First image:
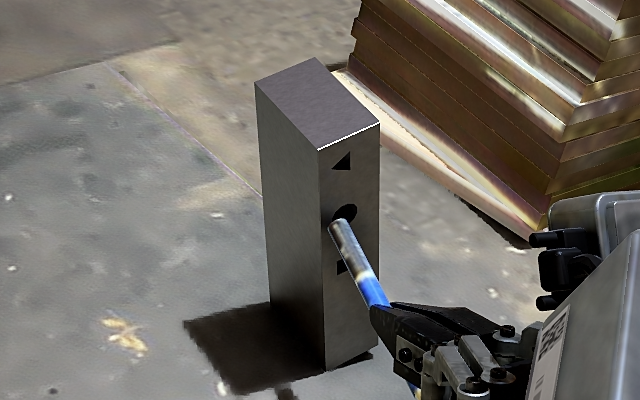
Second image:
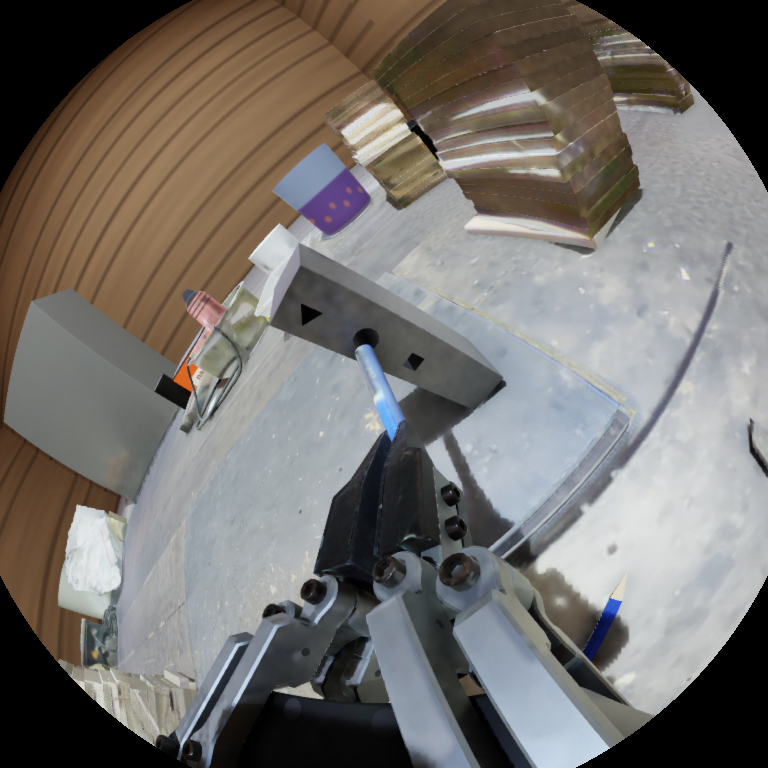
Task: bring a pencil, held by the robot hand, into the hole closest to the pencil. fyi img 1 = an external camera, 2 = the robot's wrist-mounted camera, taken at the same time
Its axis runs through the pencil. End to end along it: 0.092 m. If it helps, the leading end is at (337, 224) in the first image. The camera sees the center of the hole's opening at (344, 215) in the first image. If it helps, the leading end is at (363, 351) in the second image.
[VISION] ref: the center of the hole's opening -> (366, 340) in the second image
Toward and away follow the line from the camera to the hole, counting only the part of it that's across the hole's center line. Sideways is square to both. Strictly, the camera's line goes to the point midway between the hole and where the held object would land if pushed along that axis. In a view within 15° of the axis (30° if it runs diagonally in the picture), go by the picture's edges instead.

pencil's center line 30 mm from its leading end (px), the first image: (368, 284)
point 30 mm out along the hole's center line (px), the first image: (386, 261)
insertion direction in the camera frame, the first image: [-0.53, -0.59, 0.61]
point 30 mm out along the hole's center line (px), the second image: (384, 380)
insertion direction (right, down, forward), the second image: [-0.27, -0.60, 0.75]
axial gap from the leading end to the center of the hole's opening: 1.7 mm
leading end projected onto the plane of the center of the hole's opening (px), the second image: (362, 349)
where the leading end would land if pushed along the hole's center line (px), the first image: (334, 222)

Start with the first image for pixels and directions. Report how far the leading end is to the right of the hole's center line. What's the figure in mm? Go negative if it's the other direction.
-4.7

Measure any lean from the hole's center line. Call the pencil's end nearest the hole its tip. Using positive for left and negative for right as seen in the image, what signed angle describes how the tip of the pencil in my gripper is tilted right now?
-13°

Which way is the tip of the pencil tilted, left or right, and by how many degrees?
Right, 13 degrees

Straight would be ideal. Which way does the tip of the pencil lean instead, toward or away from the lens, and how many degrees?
Toward the lens, 6°

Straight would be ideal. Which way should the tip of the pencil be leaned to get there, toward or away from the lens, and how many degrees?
Away from the lens, 6°
